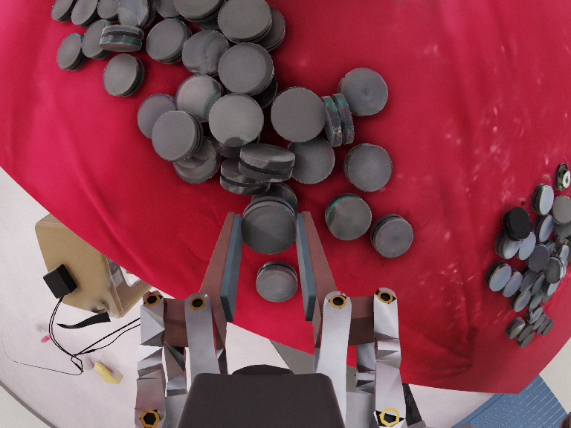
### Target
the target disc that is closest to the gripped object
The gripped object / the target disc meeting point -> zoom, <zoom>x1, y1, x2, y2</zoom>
<zoom>220, 160, 320, 260</zoom>
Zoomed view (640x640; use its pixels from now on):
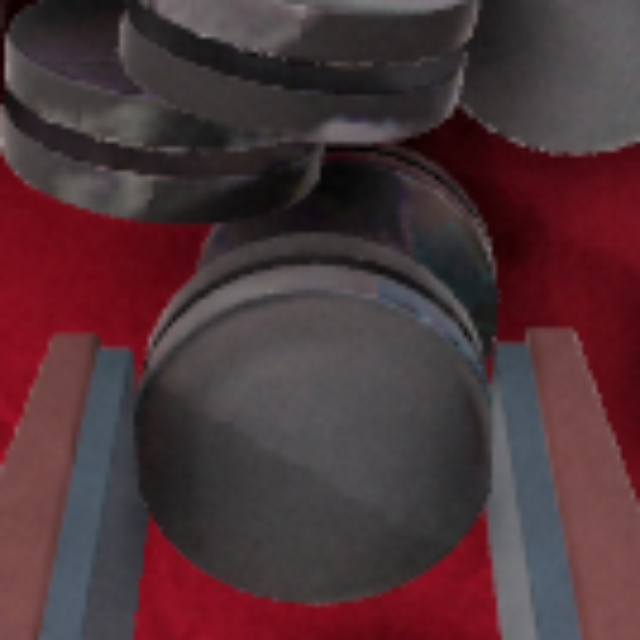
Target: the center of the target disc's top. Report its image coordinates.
(344, 310)
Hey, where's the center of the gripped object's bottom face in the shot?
(314, 389)
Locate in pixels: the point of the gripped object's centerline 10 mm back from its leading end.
(314, 440)
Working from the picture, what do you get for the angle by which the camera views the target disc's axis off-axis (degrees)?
18.0
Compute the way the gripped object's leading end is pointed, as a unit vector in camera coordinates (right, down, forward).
[-0.06, -0.44, 0.90]
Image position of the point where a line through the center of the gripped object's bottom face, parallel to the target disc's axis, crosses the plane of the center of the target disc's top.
(324, 324)
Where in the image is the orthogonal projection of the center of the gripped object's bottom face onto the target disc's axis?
(335, 374)
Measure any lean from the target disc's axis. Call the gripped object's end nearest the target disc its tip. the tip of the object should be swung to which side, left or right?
right
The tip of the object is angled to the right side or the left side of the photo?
It is angled to the left side.
